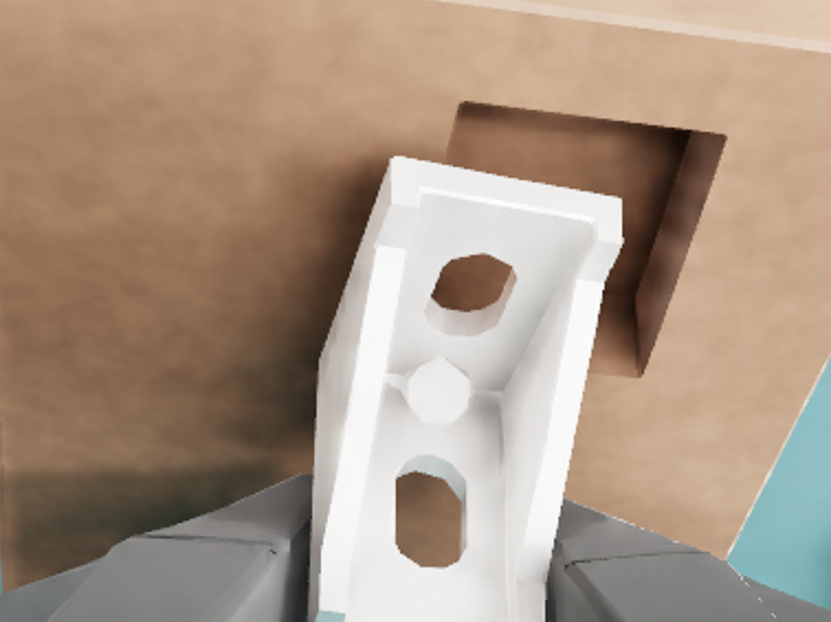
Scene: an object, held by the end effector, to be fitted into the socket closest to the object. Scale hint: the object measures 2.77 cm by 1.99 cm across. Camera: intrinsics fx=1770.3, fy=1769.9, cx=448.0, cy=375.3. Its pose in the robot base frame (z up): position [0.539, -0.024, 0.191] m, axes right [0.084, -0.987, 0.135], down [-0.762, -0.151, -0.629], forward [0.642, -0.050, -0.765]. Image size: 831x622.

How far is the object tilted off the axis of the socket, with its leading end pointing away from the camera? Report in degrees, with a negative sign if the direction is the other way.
-3.2
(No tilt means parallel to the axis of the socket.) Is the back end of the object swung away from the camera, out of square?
Yes
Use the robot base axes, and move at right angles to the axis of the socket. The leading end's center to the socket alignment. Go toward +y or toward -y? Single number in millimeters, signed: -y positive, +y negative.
7.5
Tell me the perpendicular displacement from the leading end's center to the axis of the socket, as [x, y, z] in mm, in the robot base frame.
[0.6, -7.5, 1.8]
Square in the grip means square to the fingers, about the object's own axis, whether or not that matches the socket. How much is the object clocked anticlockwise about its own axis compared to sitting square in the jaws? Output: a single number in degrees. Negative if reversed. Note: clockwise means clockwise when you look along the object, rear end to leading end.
-12.8
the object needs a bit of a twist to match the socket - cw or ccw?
ccw
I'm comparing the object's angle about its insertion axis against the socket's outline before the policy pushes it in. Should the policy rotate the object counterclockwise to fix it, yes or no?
Yes.
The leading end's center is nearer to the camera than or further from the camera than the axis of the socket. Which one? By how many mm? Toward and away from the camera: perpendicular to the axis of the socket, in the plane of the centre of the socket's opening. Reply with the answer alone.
Further, 0.5 mm
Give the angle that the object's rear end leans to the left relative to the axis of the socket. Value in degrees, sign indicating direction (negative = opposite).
0.6
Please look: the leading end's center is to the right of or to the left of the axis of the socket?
Left
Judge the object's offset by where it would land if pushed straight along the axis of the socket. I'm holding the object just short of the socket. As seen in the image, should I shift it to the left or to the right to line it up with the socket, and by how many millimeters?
To the right, 7.7 mm
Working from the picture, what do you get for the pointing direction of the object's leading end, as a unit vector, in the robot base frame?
[1.00, 0.08, 0.06]
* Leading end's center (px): (464, 284)
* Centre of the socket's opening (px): (554, 251)
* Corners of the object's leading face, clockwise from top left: (384, 153), (628, 197), (531, 394), (318, 360)
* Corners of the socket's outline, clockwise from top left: (451, 99), (736, 135), (641, 378), (396, 352)
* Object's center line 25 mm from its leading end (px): (461, 539)
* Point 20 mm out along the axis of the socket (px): (562, 437)
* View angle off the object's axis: 50.8°
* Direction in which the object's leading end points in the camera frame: [0.01, -0.81, 0.59]
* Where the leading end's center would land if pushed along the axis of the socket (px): (463, 257)
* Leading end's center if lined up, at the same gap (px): (555, 277)
